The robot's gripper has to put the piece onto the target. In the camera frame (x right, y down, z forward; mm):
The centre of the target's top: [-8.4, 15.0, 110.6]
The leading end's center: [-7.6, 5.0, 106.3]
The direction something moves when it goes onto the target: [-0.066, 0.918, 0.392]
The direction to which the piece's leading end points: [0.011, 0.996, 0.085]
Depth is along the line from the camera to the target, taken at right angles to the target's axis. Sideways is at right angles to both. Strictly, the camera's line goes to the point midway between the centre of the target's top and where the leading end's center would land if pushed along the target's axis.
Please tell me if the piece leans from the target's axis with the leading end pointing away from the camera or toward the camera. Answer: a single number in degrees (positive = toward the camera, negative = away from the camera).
18.4
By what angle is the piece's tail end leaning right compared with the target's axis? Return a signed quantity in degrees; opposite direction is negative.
-3.4
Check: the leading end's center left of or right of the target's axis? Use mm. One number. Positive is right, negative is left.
0
